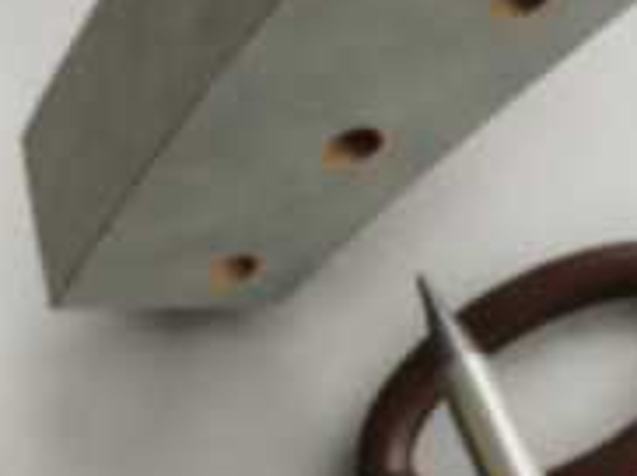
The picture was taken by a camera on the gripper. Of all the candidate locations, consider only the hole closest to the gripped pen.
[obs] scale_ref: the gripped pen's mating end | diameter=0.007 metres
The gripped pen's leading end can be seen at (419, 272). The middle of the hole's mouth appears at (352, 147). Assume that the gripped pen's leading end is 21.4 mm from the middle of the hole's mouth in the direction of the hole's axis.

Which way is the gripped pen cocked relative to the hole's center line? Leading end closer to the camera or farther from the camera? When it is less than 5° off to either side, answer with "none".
none
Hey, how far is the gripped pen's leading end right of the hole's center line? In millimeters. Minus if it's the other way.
1.9
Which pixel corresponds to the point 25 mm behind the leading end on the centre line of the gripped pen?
(497, 445)
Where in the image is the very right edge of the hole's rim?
(382, 135)
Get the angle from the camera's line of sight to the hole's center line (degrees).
58.9°
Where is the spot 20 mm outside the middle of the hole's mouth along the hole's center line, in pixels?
(402, 269)
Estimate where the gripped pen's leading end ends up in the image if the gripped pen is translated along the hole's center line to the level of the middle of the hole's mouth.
(365, 142)
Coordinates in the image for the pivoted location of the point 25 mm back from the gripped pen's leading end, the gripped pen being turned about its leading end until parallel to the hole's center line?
(496, 448)
